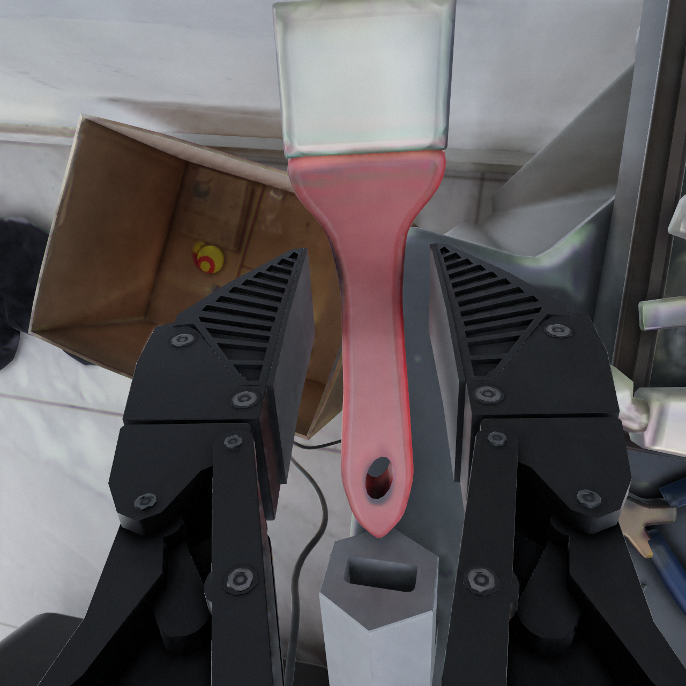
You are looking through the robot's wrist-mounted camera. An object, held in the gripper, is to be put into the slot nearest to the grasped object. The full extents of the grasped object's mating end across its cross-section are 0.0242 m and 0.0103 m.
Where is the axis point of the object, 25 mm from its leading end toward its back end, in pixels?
[377, 478]
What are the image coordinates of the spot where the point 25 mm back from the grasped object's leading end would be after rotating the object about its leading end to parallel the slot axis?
[377, 478]
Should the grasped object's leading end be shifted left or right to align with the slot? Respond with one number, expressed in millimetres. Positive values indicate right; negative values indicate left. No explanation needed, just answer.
0.0
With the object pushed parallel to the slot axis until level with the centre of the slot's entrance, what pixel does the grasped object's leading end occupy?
[379, 547]
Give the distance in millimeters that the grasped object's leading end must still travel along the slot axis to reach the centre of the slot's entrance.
9.5 mm
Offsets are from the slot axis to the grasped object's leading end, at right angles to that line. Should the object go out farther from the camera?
No
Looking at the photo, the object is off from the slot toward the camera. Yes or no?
No
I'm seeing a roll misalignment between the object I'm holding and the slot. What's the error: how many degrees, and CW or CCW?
11° CCW
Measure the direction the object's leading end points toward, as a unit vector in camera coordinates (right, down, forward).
[0.05, 0.85, 0.52]
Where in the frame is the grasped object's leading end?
[378, 529]
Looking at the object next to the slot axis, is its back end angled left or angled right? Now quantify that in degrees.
0°
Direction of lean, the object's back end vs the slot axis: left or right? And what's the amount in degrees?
0°
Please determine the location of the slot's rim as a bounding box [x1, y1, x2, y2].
[341, 555, 418, 593]
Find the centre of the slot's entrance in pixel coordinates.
[380, 573]
